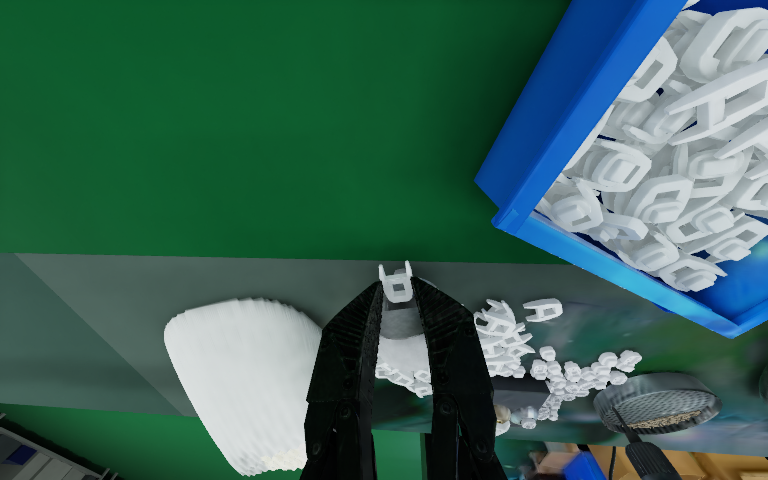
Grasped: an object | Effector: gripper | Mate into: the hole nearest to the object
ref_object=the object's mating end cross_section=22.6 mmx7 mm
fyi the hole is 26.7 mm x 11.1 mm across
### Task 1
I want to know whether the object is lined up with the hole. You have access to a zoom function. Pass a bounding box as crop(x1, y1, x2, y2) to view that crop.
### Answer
crop(350, 230, 450, 330)
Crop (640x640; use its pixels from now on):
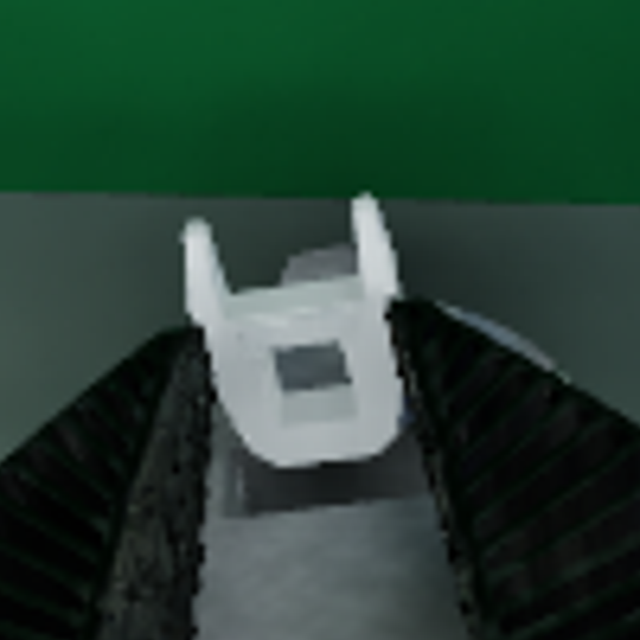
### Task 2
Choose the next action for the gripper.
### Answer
Tilt the object's rear end 2° left and 9° closer to the camera, pivoting on its leading end. Shift the object 1.6 mm closer to the camera. Then slide it straight in.
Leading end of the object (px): [328, 445]
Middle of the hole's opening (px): [334, 469]
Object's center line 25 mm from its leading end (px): [286, 260]
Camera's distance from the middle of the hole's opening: 18.1 cm
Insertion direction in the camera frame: [0.23, 0.83, 0.50]
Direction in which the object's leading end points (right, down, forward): [0.21, 0.91, 0.36]
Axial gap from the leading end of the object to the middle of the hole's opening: 2.3 mm
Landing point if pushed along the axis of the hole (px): [332, 459]
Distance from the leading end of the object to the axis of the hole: 1.6 mm
